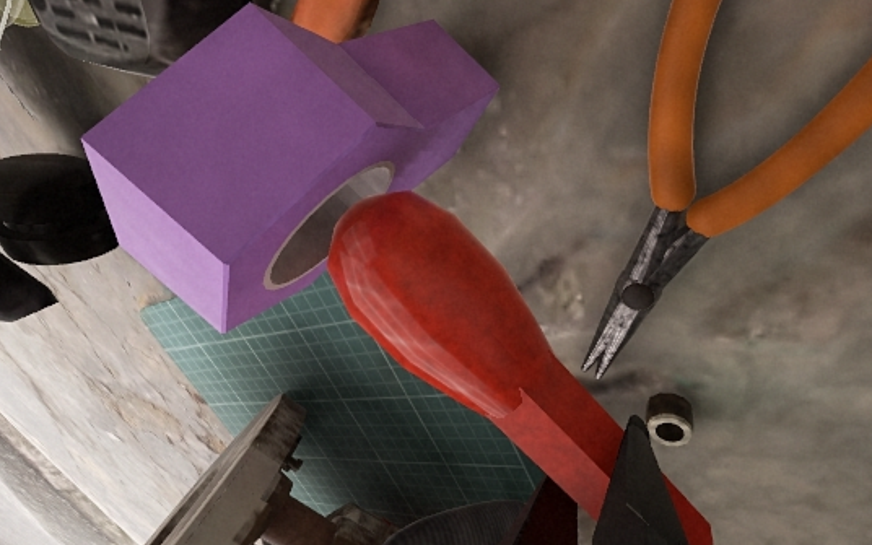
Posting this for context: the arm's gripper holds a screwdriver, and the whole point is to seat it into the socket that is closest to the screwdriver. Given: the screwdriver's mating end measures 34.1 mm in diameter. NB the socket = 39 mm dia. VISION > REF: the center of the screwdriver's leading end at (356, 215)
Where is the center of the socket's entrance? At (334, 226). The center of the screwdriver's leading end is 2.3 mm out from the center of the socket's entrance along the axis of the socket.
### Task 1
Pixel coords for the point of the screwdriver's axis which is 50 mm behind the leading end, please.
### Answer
(499, 361)
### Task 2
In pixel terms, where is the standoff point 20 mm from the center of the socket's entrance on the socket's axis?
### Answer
(394, 281)
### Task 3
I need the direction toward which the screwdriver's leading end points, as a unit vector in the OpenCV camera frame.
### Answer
[-0.70, -0.71, 0.02]
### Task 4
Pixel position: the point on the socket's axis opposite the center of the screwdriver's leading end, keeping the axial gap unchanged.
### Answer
(341, 233)
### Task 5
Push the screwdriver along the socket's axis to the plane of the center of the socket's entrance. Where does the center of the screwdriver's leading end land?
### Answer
(349, 209)
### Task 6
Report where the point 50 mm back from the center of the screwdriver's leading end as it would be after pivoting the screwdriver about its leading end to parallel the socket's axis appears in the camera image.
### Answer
(503, 351)
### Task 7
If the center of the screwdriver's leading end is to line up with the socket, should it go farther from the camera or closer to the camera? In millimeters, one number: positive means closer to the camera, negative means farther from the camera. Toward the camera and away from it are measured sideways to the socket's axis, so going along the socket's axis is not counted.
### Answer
-2.0
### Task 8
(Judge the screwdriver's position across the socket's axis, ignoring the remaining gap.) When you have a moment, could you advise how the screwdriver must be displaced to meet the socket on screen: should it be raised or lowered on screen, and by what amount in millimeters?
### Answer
Lowered, 5.6 mm
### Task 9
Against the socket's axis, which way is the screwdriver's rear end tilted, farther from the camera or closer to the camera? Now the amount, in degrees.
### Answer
Closer, 5°
